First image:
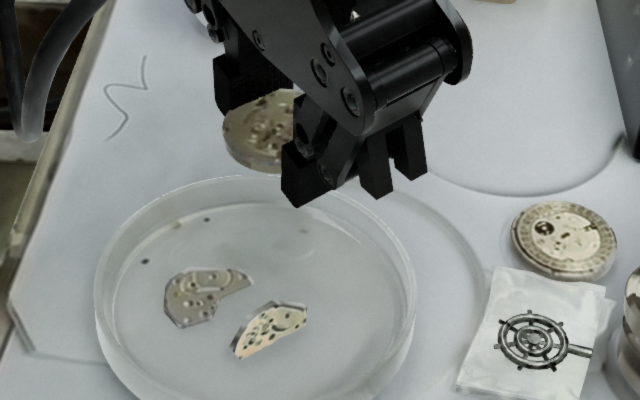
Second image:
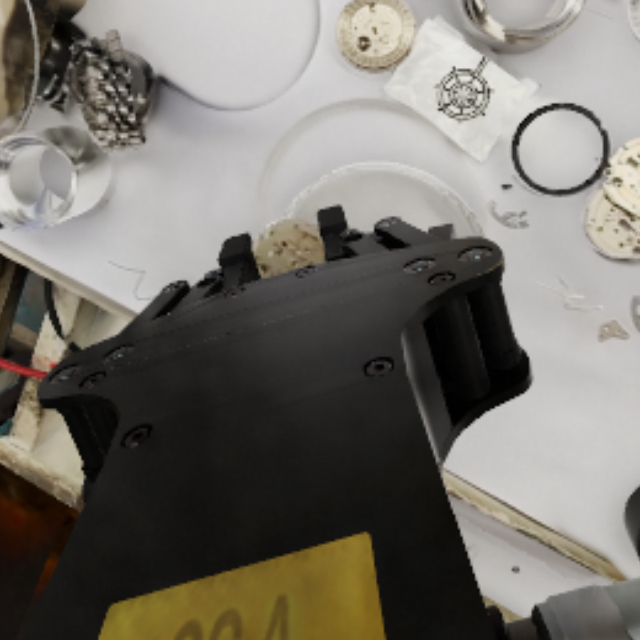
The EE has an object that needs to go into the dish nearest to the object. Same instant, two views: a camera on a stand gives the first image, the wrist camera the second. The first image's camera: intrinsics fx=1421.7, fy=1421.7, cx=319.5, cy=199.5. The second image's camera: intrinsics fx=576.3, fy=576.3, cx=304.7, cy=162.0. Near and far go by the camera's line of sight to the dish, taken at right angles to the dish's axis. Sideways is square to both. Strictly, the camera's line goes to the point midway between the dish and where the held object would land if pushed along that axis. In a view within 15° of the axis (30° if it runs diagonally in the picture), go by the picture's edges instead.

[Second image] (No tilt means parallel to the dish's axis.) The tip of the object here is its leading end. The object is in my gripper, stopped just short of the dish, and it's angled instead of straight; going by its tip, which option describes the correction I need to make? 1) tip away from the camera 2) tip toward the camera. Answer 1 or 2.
1
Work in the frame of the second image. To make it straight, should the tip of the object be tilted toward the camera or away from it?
The tip should be tilted 3° away from the camera.
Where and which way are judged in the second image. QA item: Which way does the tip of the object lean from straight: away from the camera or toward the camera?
The tip leans 3° toward the camera.
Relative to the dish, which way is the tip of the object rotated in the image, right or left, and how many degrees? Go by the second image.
Left, 3 degrees
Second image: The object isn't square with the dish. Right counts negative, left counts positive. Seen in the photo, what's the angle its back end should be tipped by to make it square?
3°
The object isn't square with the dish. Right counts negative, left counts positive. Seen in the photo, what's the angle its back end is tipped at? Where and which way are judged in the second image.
-3°
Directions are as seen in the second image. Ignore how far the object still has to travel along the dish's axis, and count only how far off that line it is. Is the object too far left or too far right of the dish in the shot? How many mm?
Left, 25.3 mm
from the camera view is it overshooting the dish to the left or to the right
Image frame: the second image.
to the left
